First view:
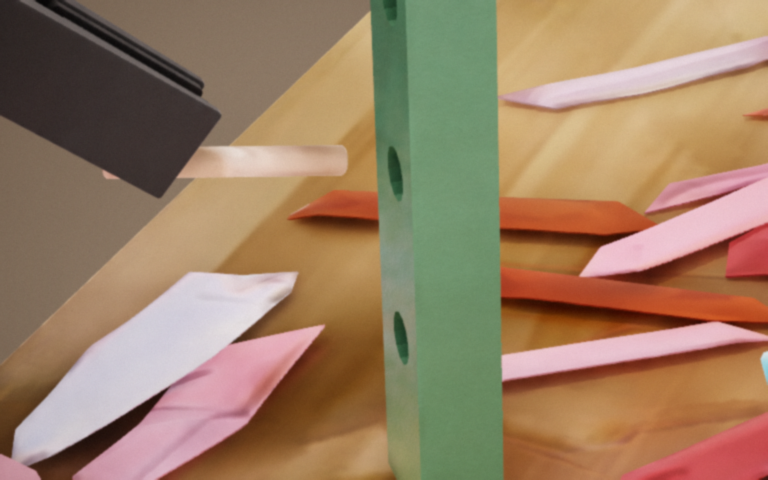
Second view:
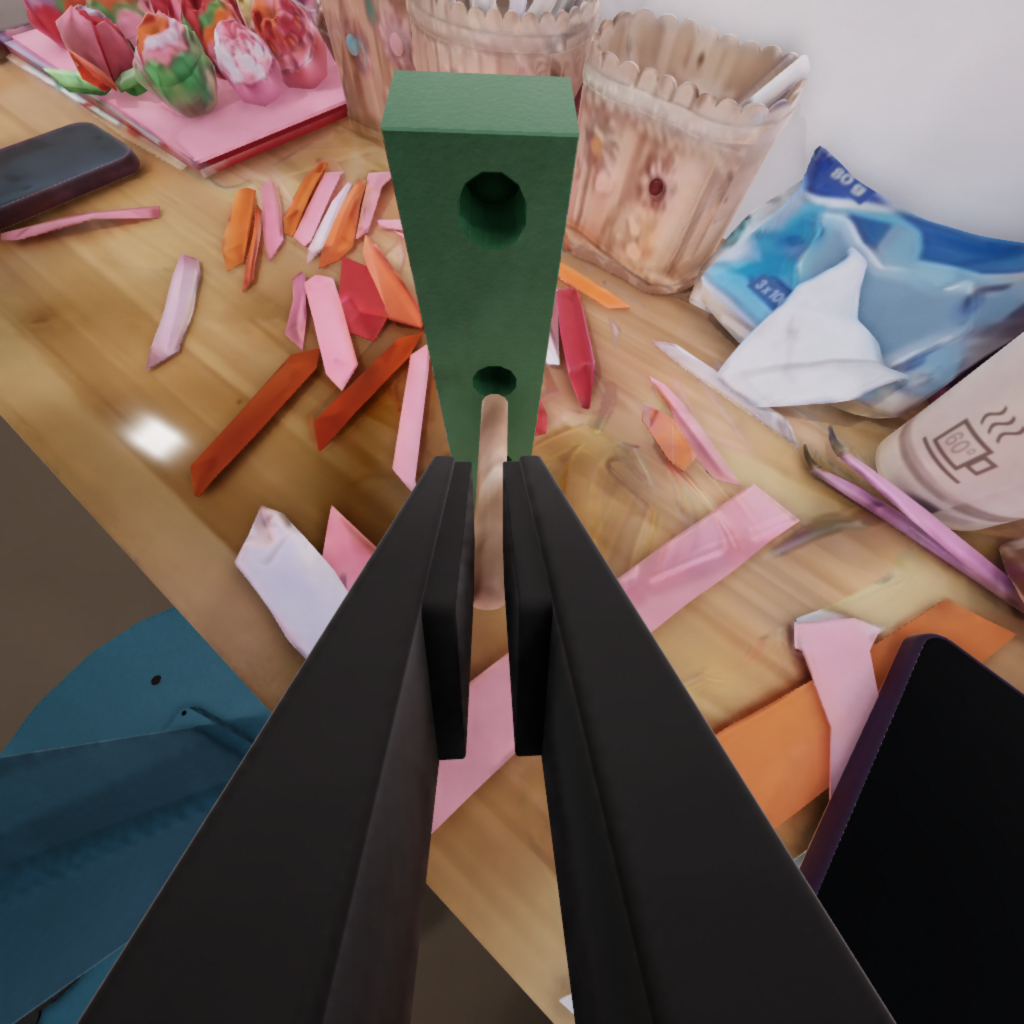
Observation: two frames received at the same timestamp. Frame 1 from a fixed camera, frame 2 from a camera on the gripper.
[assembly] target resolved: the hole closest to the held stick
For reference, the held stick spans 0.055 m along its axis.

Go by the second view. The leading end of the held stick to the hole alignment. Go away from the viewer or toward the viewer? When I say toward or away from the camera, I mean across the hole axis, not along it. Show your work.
The second view: leading end at x=495, y=402, hole at x=494, y=382
The first view: leading end at x=344, y=160, hole at x=395, y=173
Let g be the gap along the axis, d the offset away from the second view's camera, and s the offset to the right in the second view
s ≈ 0.1 mm
In the second view it looks 4.9 mm out along the axis: 0.74 g + 0.68 d = 4.9
In the first view it looks -4.7 mm across the axis (down is positive): 0.87 d + 0.49 s = -4.7
Solving: g = 11.6 mm, d = -5.5 mm
Final answer: away
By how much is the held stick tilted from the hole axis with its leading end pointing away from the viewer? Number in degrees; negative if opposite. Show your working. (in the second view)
If it were straight, the held stick would be seen about 50° from end-on
It's seen about 42° from end-on
Its rear end leans 50 - 42 = 8° toward the viewer, so its leading end points away from the viewer
Final answer: 8
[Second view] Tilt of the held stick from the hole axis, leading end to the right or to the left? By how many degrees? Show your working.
Leading end at x=495, y=402
50 mm back along its center line: x=488, y=580
If it were straight, that would be at x=493, y=591
The difference has a component of 5.5 px to the left
At about 4.93 px/mm, that's 5.5 / 4.93 = 1.1 mm
Its rear end leans asin(1.1 / 50) = 1° that way, so its leading end points to the right
Final answer: right, 1 degree
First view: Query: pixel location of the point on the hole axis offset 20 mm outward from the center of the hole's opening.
x=310, y=187
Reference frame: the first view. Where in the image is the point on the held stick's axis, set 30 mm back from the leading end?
x=214, y=161
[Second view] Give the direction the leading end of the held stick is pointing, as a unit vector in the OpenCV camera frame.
[0.00, -0.85, 0.53]
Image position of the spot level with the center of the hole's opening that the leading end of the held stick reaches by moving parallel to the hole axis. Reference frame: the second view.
x=495, y=368
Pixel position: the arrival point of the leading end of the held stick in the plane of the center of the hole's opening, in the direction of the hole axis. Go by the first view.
x=394, y=152
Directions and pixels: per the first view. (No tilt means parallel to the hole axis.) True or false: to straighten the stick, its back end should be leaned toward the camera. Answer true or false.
false
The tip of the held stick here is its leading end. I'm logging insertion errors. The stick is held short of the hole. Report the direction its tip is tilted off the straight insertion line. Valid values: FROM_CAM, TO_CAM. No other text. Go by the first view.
FROM_CAM
